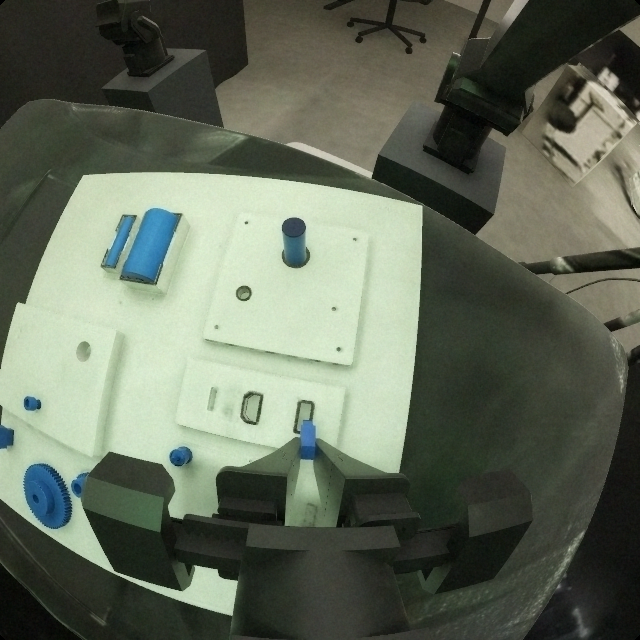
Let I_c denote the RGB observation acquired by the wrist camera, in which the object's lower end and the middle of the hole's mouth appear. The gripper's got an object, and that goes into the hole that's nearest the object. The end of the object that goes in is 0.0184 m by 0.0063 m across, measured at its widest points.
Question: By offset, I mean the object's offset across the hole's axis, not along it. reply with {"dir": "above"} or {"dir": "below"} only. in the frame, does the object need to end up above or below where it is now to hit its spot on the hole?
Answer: {"dir": "above"}

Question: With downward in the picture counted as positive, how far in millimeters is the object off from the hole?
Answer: +10 mm

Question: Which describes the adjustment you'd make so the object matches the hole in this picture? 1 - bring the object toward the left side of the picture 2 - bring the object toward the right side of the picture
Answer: 1

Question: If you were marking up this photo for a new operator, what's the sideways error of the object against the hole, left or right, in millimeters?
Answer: Right, 2 mm

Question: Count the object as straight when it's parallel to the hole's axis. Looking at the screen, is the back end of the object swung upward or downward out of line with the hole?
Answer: downward

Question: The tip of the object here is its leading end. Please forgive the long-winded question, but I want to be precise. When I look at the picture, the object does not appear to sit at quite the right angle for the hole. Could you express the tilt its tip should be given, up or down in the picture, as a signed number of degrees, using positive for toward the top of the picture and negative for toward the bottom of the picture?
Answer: -23°

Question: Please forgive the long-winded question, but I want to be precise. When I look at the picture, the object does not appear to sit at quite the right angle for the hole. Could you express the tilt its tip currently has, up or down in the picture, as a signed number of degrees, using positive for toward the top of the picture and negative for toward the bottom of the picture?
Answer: +23°

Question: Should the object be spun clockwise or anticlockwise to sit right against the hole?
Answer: clockwise

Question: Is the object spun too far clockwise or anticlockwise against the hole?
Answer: anticlockwise

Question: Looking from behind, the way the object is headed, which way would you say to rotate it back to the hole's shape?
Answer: Clockwise.
